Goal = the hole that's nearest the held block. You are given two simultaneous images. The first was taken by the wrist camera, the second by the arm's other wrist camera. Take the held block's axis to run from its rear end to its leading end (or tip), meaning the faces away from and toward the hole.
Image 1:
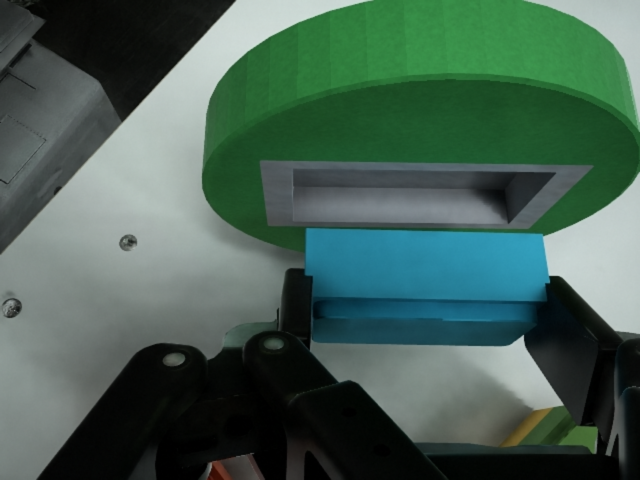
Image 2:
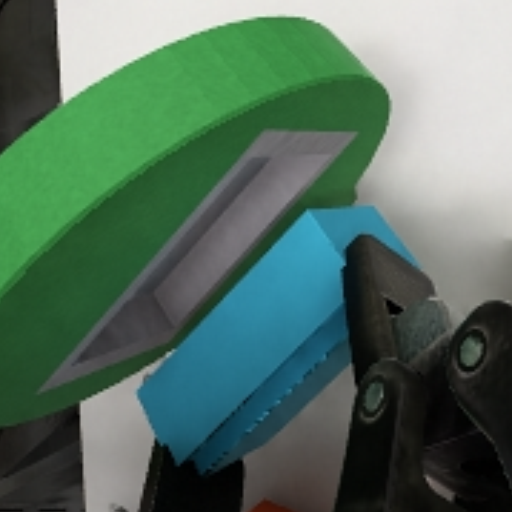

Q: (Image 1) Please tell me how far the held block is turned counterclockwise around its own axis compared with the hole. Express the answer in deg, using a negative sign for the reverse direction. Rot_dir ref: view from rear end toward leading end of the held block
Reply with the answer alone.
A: 0
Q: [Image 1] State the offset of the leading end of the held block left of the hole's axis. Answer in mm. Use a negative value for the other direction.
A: 0
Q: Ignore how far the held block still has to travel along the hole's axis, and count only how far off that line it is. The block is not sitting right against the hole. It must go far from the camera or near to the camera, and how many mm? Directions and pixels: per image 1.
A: Near to the camera, by 7 mm.
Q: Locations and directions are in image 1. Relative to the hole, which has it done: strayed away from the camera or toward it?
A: away
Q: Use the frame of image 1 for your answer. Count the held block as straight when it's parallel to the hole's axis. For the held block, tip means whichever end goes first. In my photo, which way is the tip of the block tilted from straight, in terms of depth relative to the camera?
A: Away from the camera
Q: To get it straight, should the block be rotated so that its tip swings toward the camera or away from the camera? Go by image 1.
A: Toward the camera
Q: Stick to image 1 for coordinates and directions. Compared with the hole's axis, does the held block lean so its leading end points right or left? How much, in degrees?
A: 0°
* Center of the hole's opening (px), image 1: (412, 199)
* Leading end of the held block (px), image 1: (414, 253)
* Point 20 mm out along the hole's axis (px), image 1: (416, 265)
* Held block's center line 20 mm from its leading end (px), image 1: (418, 319)
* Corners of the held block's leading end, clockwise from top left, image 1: (305, 227), (543, 233), (505, 275), (304, 270)
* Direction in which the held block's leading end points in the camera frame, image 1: [0.01, -0.91, 0.41]
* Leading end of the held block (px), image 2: (258, 295)
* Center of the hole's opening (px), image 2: (208, 254)
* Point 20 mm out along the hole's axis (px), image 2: (254, 324)
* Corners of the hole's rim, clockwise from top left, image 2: (251, 157), (332, 154), (175, 327), (69, 367)
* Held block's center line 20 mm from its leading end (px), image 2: (304, 369)
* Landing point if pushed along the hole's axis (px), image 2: (226, 248)
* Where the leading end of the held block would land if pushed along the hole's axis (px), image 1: (411, 208)
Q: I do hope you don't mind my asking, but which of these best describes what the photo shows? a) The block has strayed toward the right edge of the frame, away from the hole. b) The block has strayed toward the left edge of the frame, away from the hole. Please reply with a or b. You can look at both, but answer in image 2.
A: a
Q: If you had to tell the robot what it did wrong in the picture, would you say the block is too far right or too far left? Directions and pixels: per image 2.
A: I'd say it's too far right.
